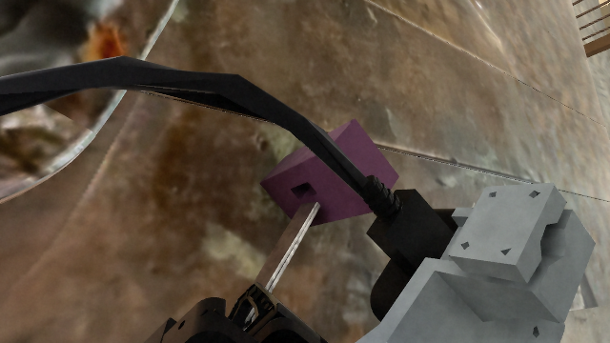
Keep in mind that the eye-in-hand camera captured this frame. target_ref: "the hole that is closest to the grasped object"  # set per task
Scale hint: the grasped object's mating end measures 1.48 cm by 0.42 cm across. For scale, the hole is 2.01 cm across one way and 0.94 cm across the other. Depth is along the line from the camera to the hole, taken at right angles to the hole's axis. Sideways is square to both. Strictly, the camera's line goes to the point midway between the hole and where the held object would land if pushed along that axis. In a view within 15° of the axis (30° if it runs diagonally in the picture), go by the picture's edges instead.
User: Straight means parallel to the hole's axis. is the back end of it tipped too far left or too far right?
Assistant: right
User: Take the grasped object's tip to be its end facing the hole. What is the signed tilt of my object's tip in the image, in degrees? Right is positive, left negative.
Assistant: -7°
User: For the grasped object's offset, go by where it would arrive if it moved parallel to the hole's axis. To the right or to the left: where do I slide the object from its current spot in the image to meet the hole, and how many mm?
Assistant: To the left, 8.8 mm
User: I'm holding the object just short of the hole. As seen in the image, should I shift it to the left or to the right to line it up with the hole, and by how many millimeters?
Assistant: To the left, 8.8 mm
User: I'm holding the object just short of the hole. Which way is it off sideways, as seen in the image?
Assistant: Right.
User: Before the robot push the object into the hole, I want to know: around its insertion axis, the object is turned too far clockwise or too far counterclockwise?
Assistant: Too far clockwise
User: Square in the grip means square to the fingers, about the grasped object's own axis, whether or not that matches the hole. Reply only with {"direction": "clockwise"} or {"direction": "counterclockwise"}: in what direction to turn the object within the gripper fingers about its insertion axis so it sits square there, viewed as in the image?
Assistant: {"direction": "counterclockwise"}
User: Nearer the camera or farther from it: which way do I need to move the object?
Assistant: Nearer the camera.
